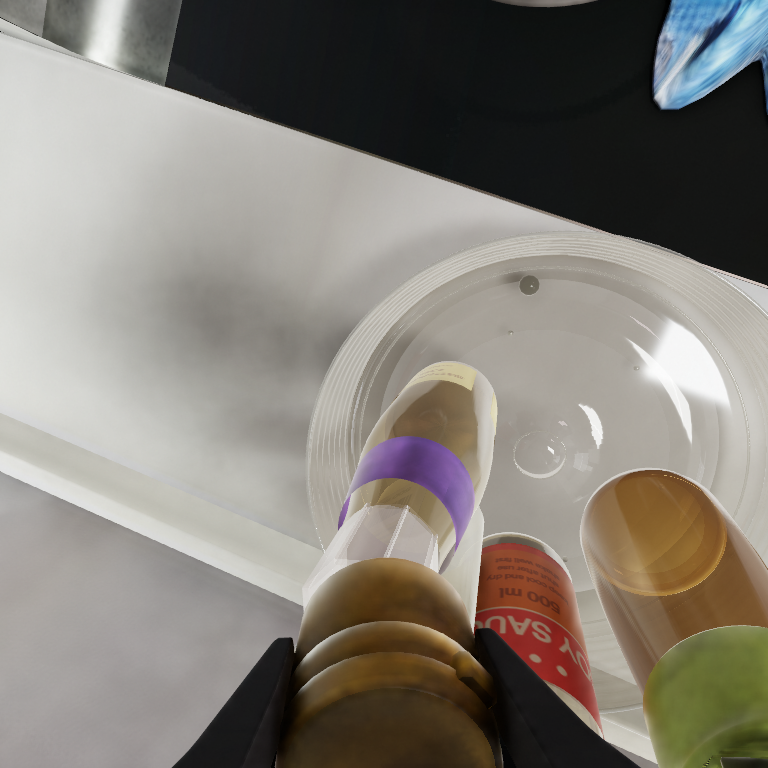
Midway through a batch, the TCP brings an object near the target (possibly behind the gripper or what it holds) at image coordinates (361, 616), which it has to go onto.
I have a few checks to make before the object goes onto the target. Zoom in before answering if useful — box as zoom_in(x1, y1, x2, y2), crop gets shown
zoom_in(210, 368, 610, 768)
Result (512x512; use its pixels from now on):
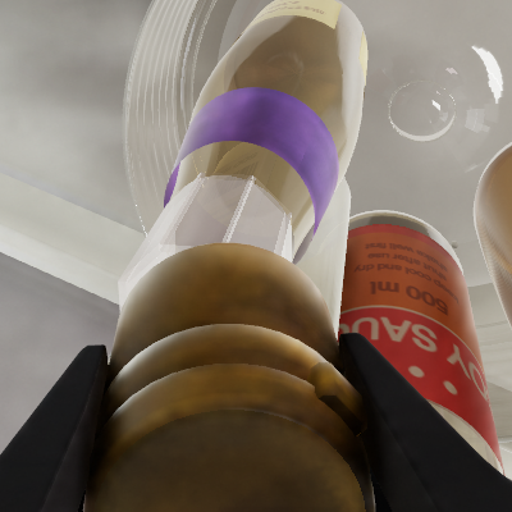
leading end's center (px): (224, 337)
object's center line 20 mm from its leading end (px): (227, 436)
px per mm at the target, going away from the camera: 5.0
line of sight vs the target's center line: 37°
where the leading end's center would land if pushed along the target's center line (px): (234, 309)
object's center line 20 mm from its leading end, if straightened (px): (192, 432)

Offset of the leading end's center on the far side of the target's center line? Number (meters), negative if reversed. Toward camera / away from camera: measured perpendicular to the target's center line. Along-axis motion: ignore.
-0.0047

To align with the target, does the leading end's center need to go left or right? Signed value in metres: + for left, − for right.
+0.0059

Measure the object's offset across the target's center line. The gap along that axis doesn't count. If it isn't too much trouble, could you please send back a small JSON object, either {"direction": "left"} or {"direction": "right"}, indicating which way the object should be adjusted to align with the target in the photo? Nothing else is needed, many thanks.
{"direction": "left"}

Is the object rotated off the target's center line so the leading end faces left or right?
left
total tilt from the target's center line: 13°
